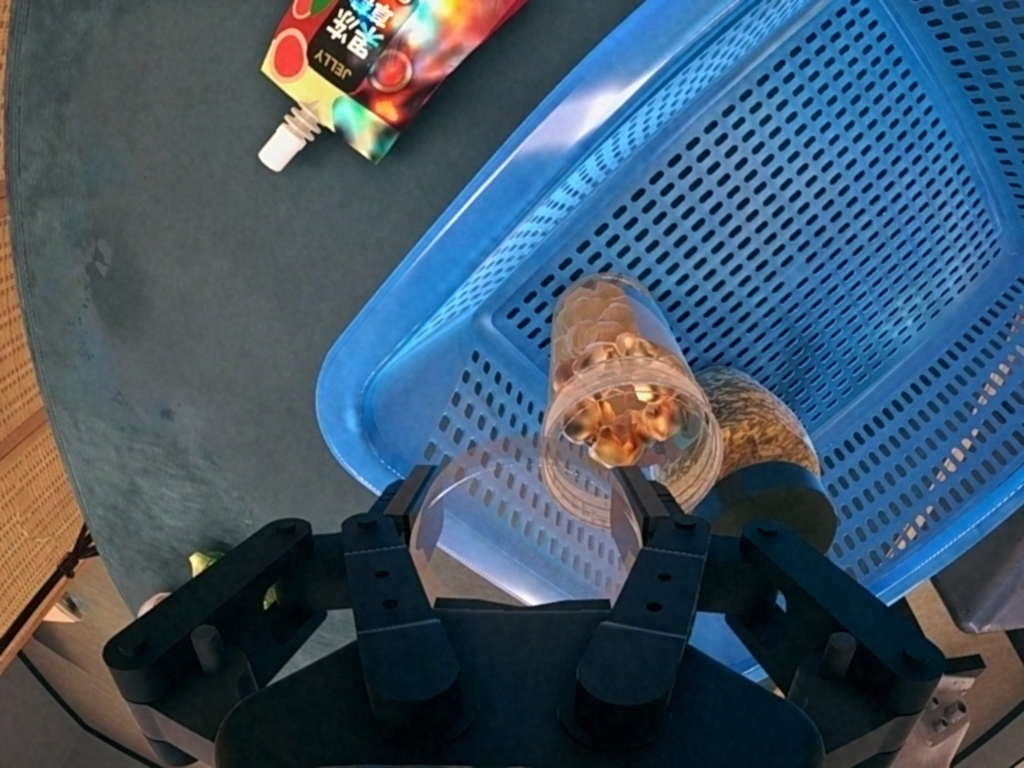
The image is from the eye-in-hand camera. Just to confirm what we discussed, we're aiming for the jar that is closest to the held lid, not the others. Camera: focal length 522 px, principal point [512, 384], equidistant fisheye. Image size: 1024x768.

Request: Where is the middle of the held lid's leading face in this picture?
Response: [526, 536]

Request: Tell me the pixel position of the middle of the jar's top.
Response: [633, 464]

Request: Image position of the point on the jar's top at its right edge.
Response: [723, 457]

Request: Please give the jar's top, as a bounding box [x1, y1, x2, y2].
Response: [540, 380, 723, 532]

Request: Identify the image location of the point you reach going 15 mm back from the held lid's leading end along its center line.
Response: [526, 568]

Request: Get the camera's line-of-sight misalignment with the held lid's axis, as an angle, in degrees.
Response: 29.5°

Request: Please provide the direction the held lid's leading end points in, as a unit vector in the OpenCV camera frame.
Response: [0.03, -0.22, 0.97]

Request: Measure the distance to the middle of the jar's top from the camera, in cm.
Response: 15.4 cm

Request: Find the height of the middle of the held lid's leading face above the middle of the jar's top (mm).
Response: 27.1 mm

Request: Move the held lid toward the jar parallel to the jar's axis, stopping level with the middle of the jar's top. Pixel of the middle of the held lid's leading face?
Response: [532, 472]

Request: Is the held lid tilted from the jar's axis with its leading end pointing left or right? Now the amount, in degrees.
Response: left, 4.9°

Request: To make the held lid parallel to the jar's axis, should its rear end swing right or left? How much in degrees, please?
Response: left, 4.9°

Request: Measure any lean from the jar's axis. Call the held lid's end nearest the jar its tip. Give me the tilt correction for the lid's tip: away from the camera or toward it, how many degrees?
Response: Toward the camera, 14.2°

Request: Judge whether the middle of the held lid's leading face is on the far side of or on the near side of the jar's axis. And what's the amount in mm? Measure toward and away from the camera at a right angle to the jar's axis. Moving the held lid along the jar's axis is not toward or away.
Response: far side, 1.4 mm

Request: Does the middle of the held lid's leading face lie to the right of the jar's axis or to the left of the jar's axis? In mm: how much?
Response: left, 29.8 mm

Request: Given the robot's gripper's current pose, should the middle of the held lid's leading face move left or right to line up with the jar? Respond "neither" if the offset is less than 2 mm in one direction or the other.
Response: right
